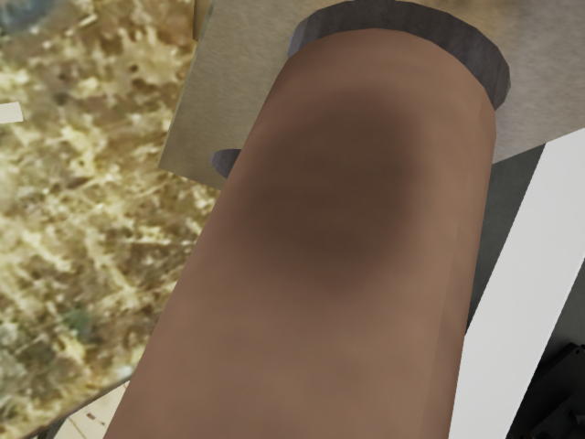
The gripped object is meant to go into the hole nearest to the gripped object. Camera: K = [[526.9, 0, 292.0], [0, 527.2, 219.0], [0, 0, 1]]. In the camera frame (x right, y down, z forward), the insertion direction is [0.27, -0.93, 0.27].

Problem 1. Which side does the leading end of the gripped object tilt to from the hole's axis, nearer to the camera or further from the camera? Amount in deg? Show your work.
If it were straight, the gripped object would be seen about 61° from end-on
It's seen about 45° from end-on
Its rear end leans 61 - 45 = 16° nearer to the camera, so its leading end points further from the camera
Answer: 16° further

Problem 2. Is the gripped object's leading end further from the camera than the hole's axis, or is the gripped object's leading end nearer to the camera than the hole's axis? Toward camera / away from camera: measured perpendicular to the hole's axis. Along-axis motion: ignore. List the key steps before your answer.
Leading end at (383, 108), hole at (393, 77)
Gap along the axis ≈ 7.1 mm
Pushed straight in, it lands at (393, 70)
Its miss has a component of 6.8 px nearer to the camera
Scale that way ≈ 3.44 px/mm
Offset = 6.8 / 3.44 = 2.0 mm
Answer: Nearer

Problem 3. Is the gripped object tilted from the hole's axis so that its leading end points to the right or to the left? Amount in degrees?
2° right
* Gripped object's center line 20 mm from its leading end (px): (352, 206)
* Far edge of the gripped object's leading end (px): (367, 167)
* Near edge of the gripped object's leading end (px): (405, 25)
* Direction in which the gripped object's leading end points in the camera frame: [0.31, -0.81, 0.51]
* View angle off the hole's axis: 57°
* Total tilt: 16°
